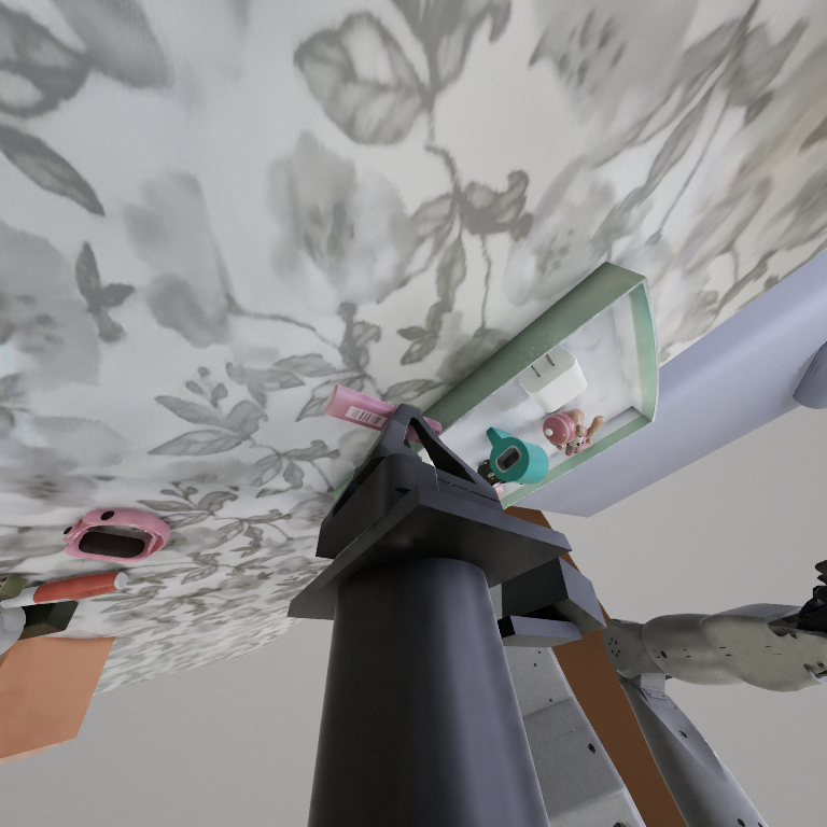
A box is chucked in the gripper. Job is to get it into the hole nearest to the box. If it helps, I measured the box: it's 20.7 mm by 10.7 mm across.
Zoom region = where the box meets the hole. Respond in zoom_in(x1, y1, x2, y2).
zoom_in(330, 260, 600, 530)
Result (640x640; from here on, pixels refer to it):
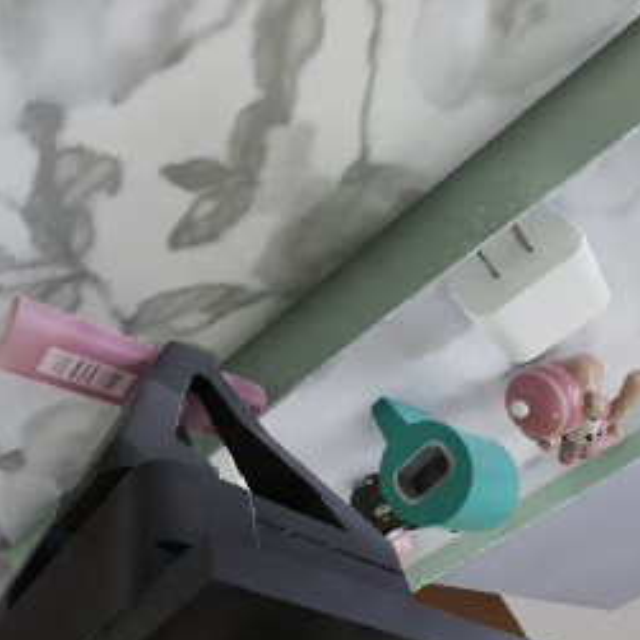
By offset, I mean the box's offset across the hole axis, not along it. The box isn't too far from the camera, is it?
Yes, it is.
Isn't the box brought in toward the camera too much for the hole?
No
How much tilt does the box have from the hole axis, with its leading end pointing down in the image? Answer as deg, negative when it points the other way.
5
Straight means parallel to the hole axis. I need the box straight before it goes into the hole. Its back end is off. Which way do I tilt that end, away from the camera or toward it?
Toward the camera.
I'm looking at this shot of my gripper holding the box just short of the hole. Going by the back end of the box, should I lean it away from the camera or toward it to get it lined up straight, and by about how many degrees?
Toward the camera, 5°
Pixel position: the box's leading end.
(248, 415)
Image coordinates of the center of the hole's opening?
(422, 472)
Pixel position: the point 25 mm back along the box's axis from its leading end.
(182, 392)
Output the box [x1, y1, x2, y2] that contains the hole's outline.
[397, 445, 449, 499]
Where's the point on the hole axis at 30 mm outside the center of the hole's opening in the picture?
(374, 462)
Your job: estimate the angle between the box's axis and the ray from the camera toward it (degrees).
54
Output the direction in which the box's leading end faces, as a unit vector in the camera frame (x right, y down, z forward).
[0.81, 0.31, 0.49]
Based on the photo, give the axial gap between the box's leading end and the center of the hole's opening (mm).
91
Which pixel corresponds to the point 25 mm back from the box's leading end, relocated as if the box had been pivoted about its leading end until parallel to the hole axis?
(184, 399)
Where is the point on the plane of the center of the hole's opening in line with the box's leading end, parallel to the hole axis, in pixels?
(418, 455)
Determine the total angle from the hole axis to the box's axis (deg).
6
